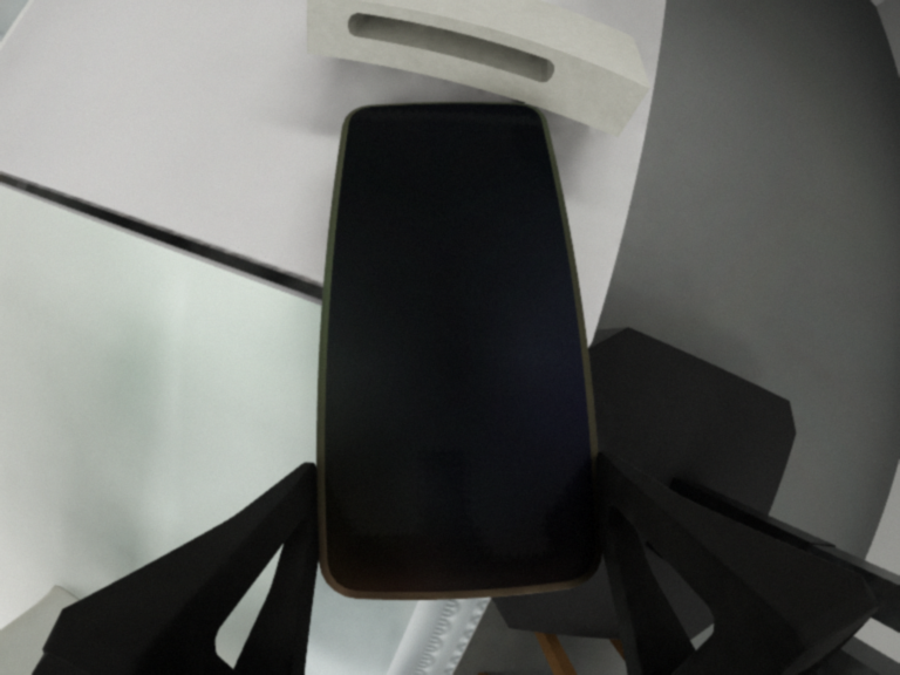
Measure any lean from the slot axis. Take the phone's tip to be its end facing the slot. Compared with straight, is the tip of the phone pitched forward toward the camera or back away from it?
The tip is pitched forward toward the camera.

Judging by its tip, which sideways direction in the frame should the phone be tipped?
Right

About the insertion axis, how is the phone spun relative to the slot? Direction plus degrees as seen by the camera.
CCW 9.9°

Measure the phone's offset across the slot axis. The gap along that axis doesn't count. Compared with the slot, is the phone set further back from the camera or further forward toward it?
Further back

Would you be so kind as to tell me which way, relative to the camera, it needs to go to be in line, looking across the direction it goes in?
Toward the camera

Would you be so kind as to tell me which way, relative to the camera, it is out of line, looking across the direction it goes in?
Away from the camera
